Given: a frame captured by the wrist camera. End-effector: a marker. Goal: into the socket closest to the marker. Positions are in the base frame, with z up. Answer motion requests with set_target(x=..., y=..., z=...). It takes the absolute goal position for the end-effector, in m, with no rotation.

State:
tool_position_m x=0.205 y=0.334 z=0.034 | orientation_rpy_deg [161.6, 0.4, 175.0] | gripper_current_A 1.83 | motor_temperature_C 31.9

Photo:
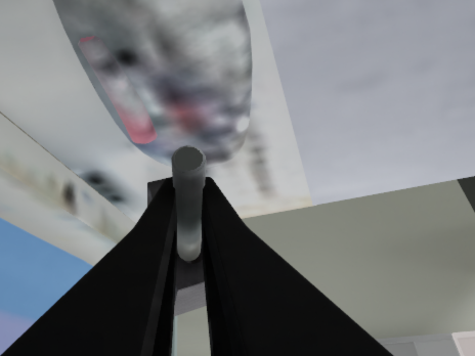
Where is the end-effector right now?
x=0.205 y=0.334 z=0.034

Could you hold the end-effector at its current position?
set_target(x=0.205, y=0.334, z=0.034)
